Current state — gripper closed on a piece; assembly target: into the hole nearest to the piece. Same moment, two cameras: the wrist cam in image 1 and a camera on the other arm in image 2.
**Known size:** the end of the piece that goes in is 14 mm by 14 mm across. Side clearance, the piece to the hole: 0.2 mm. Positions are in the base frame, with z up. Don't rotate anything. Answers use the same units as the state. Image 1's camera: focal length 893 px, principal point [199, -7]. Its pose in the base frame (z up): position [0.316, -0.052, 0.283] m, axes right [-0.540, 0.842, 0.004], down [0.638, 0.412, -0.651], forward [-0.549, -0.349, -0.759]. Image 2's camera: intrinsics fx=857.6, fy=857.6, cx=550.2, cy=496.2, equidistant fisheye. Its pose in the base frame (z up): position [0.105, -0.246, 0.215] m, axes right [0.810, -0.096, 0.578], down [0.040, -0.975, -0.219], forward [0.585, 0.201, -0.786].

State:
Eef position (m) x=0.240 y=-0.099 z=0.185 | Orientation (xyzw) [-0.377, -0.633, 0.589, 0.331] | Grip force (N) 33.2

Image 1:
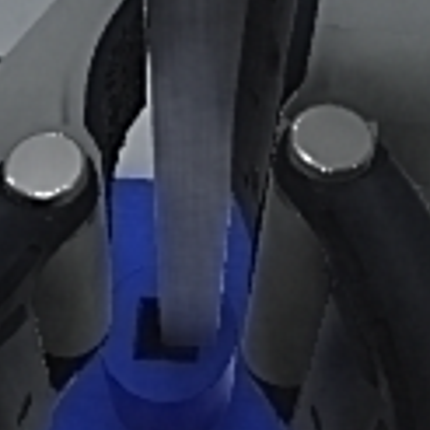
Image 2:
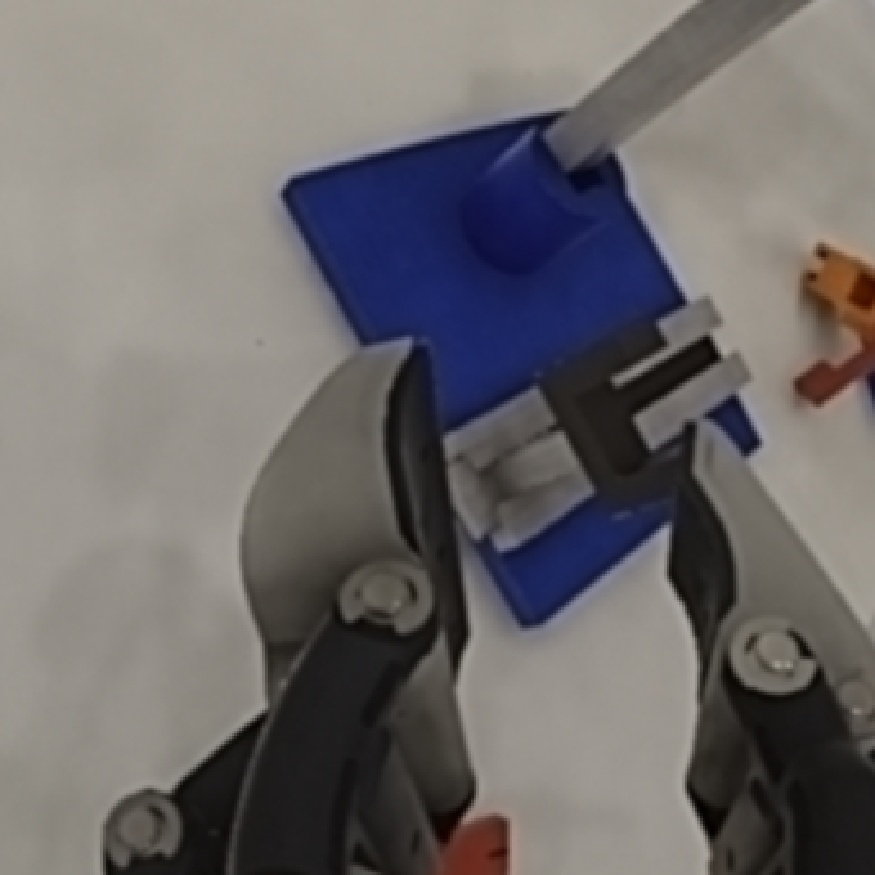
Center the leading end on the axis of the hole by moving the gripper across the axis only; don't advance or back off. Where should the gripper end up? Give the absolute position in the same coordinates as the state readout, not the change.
x=0.245 y=-0.103 z=0.185

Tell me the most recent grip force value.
33.2 N
